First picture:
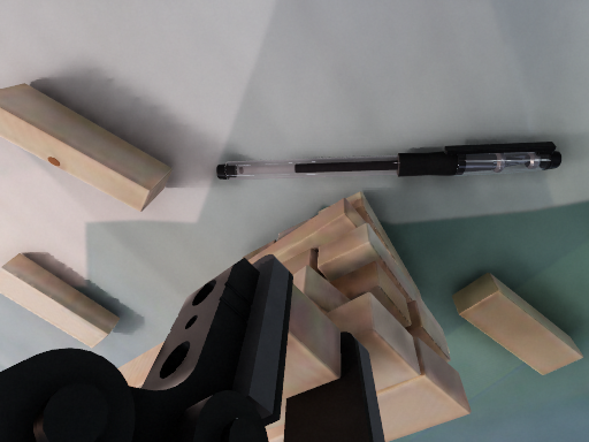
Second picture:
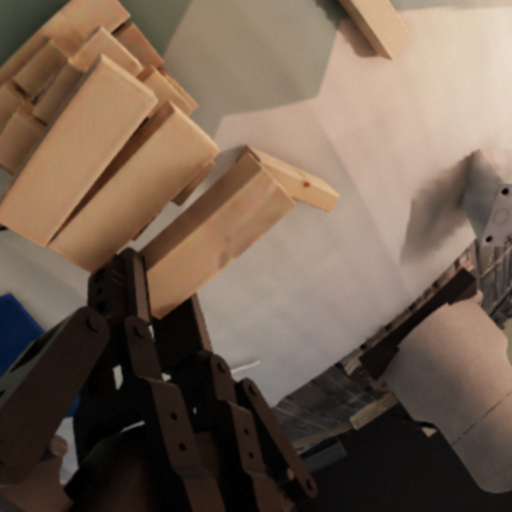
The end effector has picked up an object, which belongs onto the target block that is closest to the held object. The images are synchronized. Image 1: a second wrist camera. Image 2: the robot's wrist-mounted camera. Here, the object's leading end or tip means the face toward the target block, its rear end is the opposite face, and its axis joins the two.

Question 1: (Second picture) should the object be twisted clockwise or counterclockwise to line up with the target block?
counterclockwise
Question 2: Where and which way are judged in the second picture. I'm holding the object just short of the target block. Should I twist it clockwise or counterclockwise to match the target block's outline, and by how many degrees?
Counterclockwise, 1.6 degrees.
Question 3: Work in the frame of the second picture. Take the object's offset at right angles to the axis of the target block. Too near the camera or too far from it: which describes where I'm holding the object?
Too far from it.
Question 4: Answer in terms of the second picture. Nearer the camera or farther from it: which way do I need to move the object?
Nearer the camera.
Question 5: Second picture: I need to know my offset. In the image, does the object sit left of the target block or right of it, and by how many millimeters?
Right of it, 21.5 mm
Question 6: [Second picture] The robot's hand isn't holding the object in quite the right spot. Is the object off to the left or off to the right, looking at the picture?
It's off to the right.
